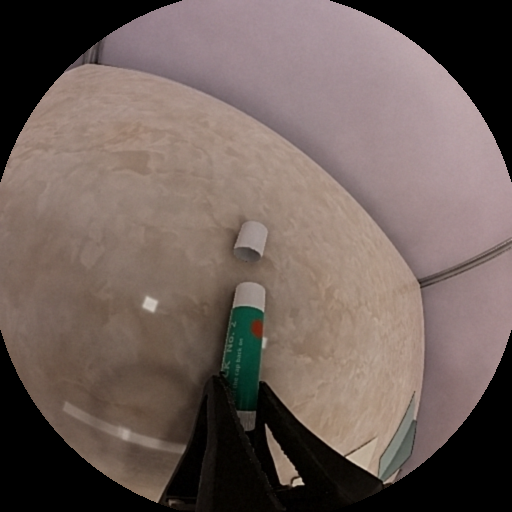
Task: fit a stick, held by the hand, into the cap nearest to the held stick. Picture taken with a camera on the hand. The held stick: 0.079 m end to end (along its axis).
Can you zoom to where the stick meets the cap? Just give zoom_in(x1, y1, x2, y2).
zoom_in(130, 150, 360, 380)
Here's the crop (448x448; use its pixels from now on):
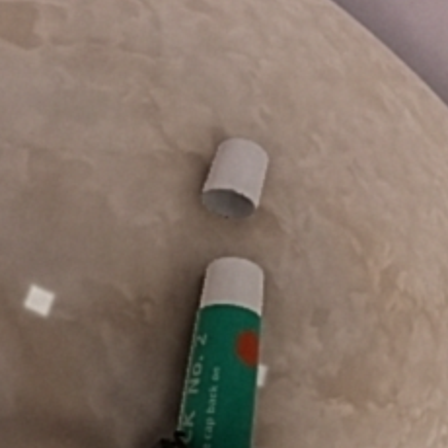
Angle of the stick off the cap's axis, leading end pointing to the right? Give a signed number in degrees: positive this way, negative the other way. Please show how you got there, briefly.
Leading end at [235, 272]
50 mm back along its center line: [215, 433]
If it were straight, that would be at [194, 429]
The difference has a component of 18.7 px to the right
At about 3.74 px/mm, that's 18.7 / 3.74 = 5.0 mm
Its rear end leans asin(5.0 / 50) = 6° that way, so its leading end points to the left
So: -6
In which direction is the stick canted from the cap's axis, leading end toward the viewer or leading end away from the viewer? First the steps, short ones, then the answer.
If it were straight, the stick would be seen about 71° from end-on
It's seen about 58° from end-on
Its rear end leans 71 - 58 = 13° toward the viewer, so its leading end points away from the viewer
So: away
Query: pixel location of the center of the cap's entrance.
[228, 204]
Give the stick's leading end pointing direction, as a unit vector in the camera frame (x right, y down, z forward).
[0.09, -0.73, 0.67]
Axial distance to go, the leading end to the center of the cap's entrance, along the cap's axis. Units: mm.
22.3 mm
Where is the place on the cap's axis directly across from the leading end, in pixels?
[211, 263]
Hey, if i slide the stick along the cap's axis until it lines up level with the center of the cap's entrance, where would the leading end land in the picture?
[250, 213]
